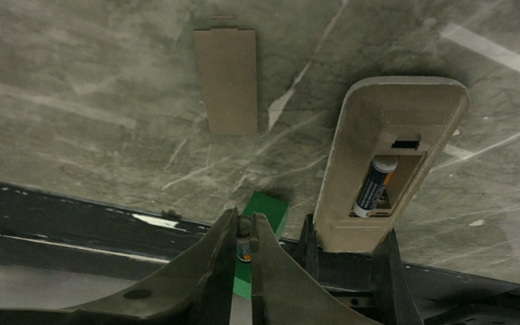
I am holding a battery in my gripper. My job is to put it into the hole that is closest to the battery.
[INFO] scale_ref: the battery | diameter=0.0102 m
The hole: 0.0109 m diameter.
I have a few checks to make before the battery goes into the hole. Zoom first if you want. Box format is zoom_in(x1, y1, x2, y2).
zoom_in(200, 190, 300, 290)
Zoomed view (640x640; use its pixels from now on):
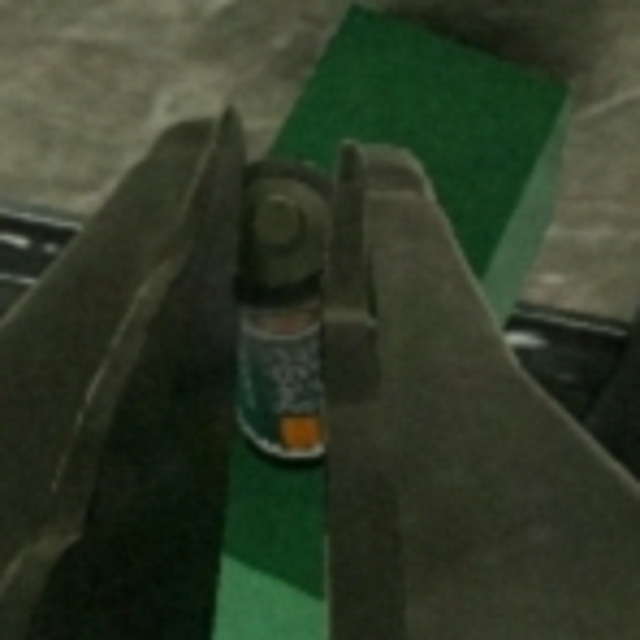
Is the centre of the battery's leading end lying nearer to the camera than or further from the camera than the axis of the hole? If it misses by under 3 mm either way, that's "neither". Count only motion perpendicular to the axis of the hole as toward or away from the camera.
neither
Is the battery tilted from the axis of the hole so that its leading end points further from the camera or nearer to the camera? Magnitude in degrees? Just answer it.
10.6° further
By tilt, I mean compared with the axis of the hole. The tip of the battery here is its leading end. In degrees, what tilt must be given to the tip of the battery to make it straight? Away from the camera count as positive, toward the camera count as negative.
-10.6°
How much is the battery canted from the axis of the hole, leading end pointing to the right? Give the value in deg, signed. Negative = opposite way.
1.5
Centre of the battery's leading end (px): [298, 395]
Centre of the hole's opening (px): [299, 407]
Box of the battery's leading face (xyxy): [236, 333, 361, 459]
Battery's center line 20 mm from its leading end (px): [289, 327]
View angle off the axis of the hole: 24.5°
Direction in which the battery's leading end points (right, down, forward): [0.00, 0.49, 0.87]
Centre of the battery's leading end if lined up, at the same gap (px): [298, 391]
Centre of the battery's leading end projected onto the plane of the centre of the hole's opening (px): [299, 412]
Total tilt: 10.7°
